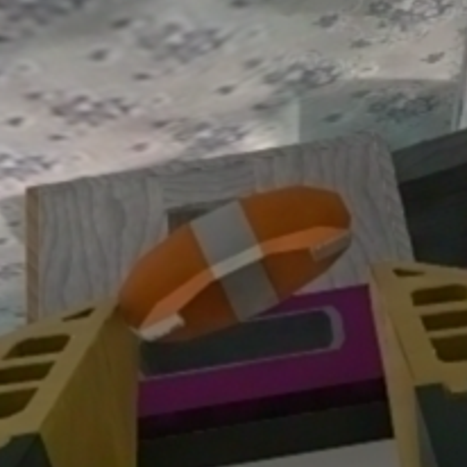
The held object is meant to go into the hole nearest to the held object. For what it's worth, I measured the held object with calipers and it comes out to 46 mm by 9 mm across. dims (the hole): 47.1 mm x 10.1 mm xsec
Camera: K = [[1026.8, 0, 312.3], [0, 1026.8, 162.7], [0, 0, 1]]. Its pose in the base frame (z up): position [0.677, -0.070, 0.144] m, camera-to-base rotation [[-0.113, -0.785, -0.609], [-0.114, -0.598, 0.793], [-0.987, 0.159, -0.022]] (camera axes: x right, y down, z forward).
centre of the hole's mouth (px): [235, 343]
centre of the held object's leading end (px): [251, 295]
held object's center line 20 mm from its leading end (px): [240, 270]
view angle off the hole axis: 24 degrees
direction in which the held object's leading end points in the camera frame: [0.05, 0.36, 0.93]
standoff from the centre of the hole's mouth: 32 mm
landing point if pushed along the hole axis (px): [267, 351]
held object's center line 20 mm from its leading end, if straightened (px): [239, 252]
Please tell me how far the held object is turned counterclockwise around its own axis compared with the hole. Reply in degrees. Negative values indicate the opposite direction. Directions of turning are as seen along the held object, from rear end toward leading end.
17
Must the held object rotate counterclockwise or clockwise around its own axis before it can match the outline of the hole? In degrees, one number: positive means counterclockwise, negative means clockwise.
-17
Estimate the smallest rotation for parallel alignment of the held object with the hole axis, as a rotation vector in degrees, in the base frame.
[0, 1, 11]
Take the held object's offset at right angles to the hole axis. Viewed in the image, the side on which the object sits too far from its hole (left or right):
Right
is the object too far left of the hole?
no
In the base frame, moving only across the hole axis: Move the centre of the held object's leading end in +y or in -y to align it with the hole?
+y
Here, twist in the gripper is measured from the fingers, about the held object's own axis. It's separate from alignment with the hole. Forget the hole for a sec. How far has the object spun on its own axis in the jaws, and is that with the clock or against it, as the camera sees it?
19 degrees against the clock
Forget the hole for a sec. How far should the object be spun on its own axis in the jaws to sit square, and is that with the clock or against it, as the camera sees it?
19 degrees with the clock
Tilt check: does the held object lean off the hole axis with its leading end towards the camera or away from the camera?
away
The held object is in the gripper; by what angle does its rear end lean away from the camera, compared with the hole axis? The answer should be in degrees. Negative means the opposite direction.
-11
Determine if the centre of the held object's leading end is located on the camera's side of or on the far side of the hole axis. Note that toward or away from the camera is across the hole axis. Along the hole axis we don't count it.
camera's side
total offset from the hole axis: 8 mm
